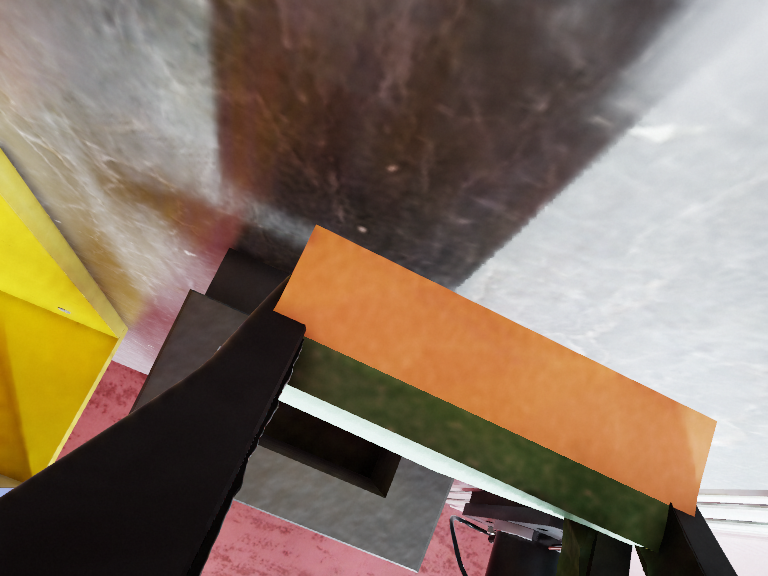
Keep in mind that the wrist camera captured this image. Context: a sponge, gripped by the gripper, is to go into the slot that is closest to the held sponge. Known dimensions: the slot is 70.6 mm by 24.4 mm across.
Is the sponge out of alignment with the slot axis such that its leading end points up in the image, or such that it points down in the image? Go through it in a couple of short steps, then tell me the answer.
Leading end at [354, 396]
50 mm back along its center line: [391, 396]
If it were straight, that would be at [382, 411]
The difference has a component of 15.0 px up in the image
At about 4.2 px/mm, that's 15.0 / 4.2 = 3.6 mm
Its back end leans asin(3.6 / 50) = 4° that way, so its leading end points down in the image
Answer: down

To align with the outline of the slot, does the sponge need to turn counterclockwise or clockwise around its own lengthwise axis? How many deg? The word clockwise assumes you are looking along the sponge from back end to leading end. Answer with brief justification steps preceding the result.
Across its leading end, its midline runs from [339, 429] to [367, 364]
Matched to the slot, that would run from [340, 429] to [367, 364]
So it's rolled about 1° clockwise
Answer: 1° counterclockwise

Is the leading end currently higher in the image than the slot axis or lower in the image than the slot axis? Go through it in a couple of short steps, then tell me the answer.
Leading end at [354, 396], slot at [302, 422]
Gap along the axis ≈ 7.9 mm
Pushed straight in, it lands at [350, 394]
Its miss has a component of 27.2 px up in the image
Scale that way ≈ 3.06 px/mm
Offset = 27.2 / 3.06 = 8.9 mm
Answer: higher

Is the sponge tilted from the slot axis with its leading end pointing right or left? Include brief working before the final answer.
Leading end at [354, 396]
50 mm back along its center line: [391, 396]
If it were straight, that would be at [382, 411]
The difference has a component of 9.4 px right
At about 4.07 px/mm, that's 9.4 / 4.07 = 2.3 mm
Its back end leans asin(2.3 / 50) = 3° that way, so its leading end points left
Answer: left
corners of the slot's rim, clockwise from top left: [218, 345], [413, 429], [385, 498], [184, 416]
